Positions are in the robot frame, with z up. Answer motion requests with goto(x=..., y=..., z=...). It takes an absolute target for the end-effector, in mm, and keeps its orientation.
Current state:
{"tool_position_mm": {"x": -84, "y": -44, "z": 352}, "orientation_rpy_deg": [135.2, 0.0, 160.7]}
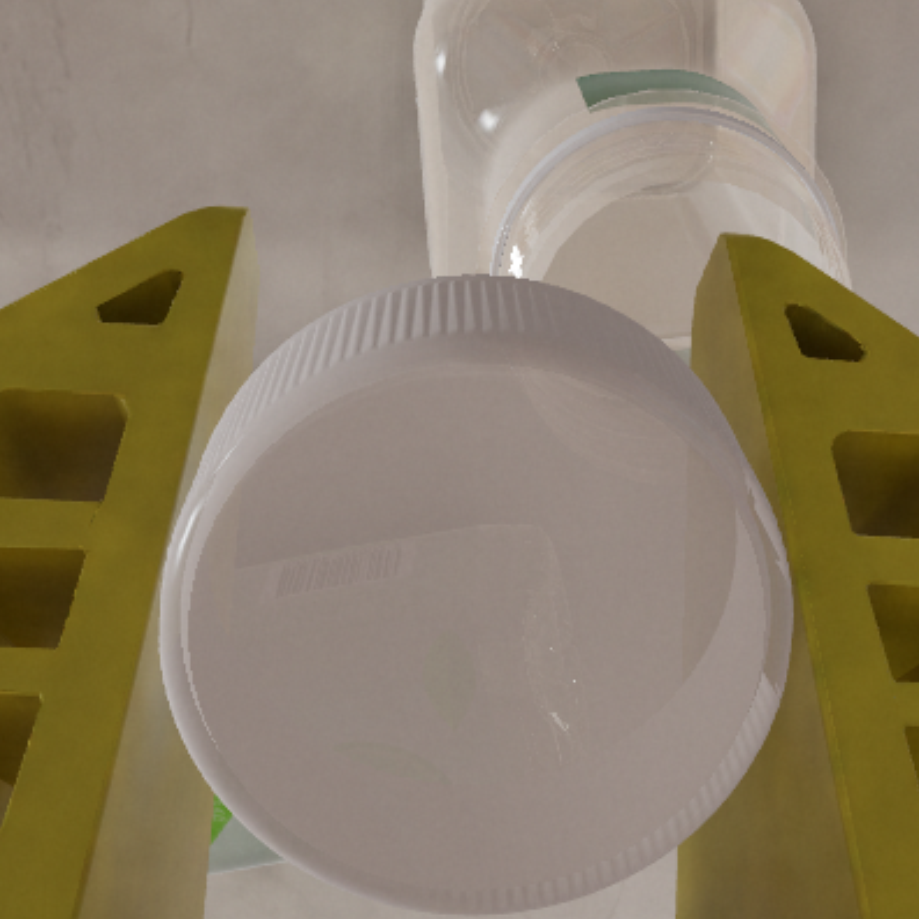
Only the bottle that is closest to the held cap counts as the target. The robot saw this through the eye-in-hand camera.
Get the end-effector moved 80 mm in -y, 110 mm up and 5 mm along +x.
goto(x=-79, y=-124, z=462)
